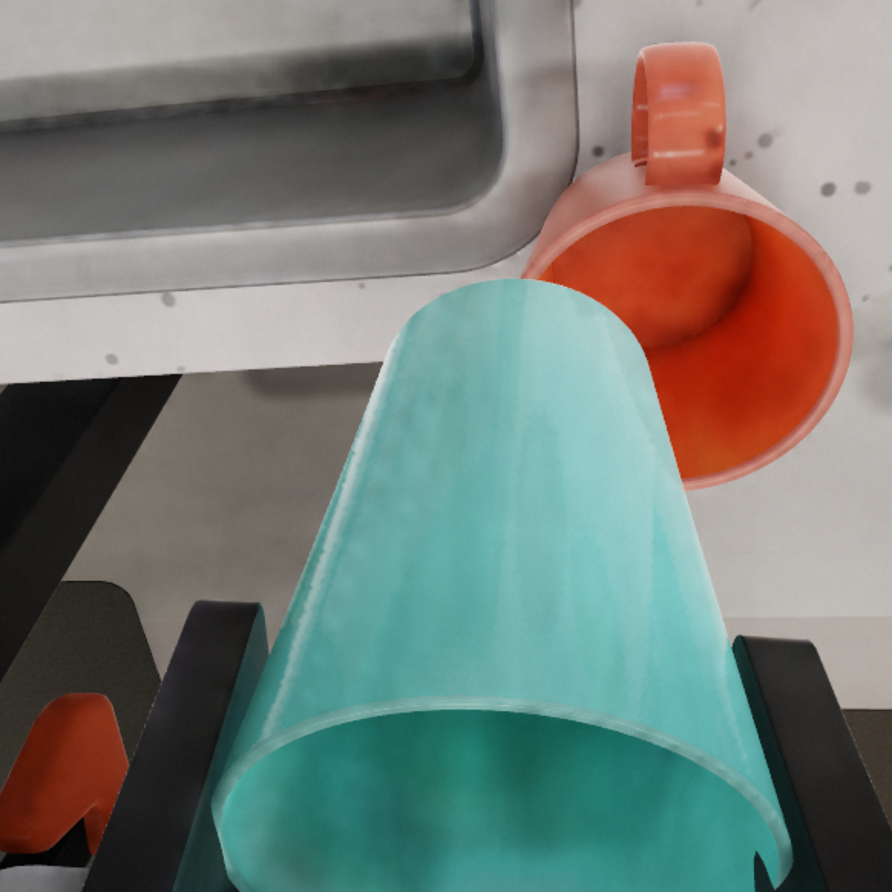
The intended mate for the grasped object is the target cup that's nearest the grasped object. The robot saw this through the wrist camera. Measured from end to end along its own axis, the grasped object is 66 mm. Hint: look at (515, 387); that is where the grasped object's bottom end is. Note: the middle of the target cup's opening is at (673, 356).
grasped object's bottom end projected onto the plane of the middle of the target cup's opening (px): (519, 294)

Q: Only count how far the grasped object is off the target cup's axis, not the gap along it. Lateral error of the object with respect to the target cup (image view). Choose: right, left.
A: Left
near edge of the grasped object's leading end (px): (495, 274)
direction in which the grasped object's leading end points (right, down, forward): [0.08, -0.60, 0.80]
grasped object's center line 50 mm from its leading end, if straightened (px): (503, 671)
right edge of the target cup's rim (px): (840, 340)

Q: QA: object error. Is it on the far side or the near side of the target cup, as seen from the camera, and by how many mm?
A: Near side, 15.0 mm

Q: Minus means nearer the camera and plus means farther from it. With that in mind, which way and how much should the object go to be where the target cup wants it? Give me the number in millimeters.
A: +15.0 mm
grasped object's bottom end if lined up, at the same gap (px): (697, 458)

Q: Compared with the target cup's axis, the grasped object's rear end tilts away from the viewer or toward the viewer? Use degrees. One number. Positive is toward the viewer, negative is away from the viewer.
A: -6.2
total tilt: 6.2°
